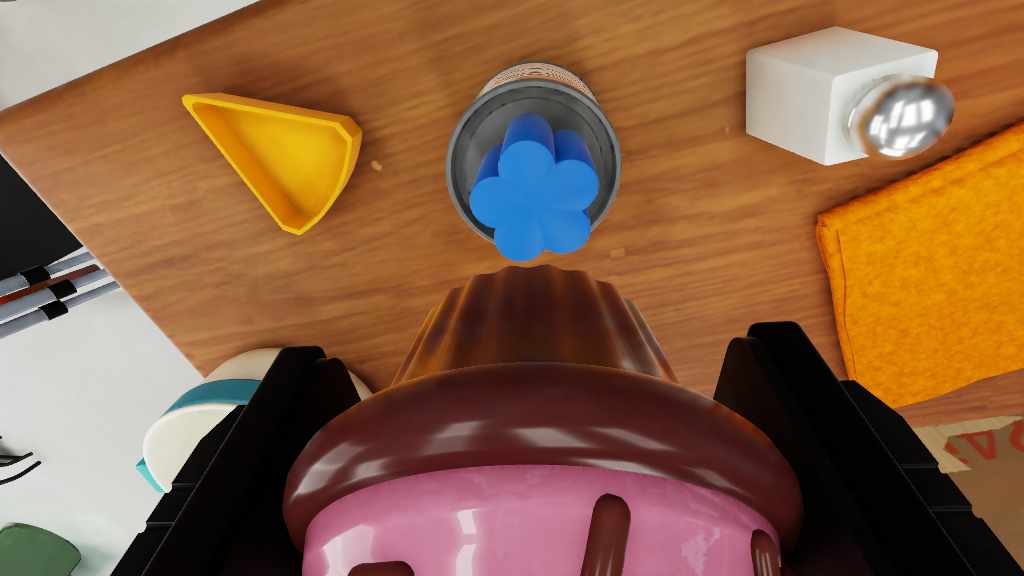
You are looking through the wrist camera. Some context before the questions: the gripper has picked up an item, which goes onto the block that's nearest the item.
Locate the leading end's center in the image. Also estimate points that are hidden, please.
(533, 344)

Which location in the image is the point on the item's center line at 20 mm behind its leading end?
(535, 475)

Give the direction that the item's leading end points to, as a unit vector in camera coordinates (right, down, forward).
[0.03, -0.68, 0.73]

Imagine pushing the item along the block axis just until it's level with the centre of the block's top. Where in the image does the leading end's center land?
(536, 184)

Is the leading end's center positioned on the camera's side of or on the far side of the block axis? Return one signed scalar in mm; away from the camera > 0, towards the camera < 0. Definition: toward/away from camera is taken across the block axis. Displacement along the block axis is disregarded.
-7

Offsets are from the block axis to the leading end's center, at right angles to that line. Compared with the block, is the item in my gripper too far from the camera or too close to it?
It's too close to the camera.

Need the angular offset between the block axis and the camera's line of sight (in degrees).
22

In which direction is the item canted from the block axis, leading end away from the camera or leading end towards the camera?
towards

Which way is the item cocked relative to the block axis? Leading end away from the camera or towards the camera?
towards

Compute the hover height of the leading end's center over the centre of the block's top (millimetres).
71

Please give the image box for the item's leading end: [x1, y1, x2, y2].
[423, 259, 646, 405]

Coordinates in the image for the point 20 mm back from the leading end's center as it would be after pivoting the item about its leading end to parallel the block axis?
(531, 458)

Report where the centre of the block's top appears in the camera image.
(535, 206)
